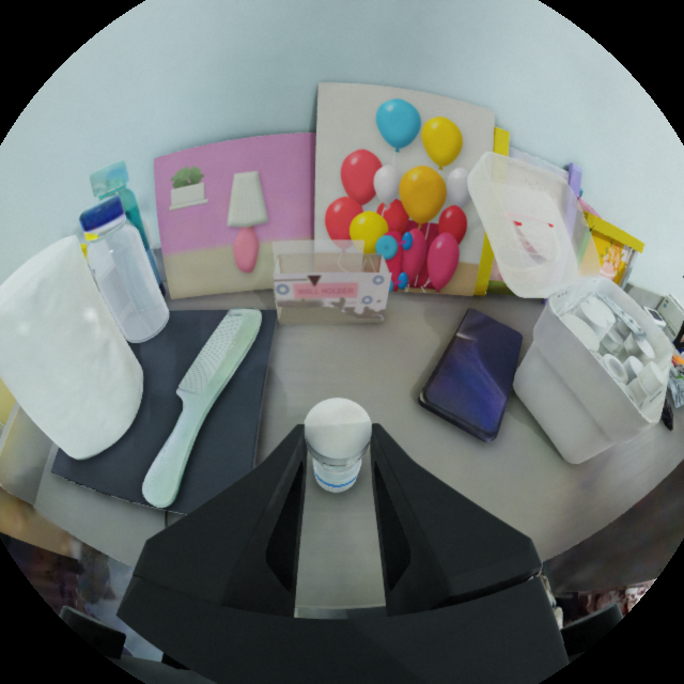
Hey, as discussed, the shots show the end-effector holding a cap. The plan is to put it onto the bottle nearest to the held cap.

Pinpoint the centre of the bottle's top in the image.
(337, 455)

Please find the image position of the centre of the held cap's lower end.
(337, 437)

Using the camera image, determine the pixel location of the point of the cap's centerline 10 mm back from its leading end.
(337, 428)

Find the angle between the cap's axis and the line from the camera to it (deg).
21.2°

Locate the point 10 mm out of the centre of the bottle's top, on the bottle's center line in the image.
(338, 449)

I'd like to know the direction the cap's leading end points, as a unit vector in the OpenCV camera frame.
[-0.04, 0.66, 0.75]

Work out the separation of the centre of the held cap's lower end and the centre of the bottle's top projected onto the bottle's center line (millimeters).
39 mm

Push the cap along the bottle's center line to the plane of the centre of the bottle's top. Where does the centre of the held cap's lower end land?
(335, 464)

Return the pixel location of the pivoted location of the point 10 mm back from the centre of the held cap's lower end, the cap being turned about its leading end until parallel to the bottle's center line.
(338, 427)

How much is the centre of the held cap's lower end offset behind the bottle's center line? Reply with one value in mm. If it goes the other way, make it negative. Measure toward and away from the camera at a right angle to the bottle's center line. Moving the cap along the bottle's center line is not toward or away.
-6

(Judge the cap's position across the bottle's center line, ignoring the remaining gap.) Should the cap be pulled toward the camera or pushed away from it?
pushed
